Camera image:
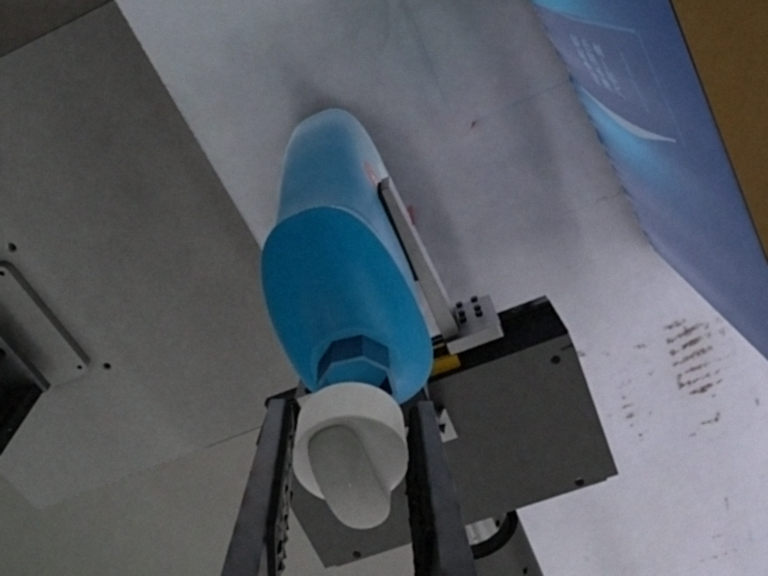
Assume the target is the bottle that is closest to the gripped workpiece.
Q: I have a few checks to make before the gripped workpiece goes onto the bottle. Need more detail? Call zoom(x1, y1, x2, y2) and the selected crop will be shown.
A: zoom(230, 310, 460, 540)
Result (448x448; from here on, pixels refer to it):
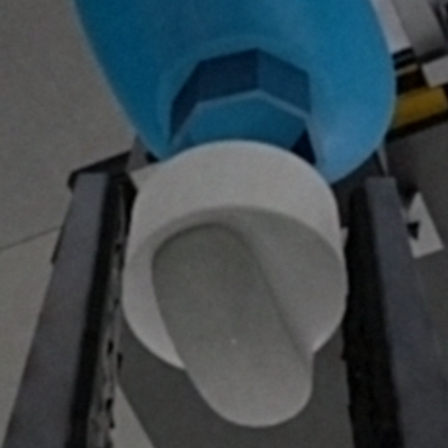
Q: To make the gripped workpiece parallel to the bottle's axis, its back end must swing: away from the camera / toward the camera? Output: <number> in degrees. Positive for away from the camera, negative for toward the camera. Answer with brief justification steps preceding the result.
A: If it were straight, the gripped workpiece would be seen about 41° from end-on
It's seen about 41° from end-on
Its back end leans 41 - 41 = 0°
Final answer: 0
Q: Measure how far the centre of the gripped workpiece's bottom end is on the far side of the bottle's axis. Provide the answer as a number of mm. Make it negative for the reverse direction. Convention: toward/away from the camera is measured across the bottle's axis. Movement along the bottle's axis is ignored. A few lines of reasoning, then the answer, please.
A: Leading end at [235, 223], bottle at [247, 154]
Gap along the axis ≈ 19.3 mm
Pushed straight on, it lands at [235, 146]
Its miss has a component of 8.3 px toward the camera
Scale that way ≈ 4.78 px/mm
Offset = 8.3 / 4.78 = 1.7 mm
Final answer: -1.7
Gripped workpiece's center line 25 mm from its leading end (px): [234, 346]
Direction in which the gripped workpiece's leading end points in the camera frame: [-0.04, -0.48, 0.88]
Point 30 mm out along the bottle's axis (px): [249, 281]
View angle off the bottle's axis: 38°
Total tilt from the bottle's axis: 0°
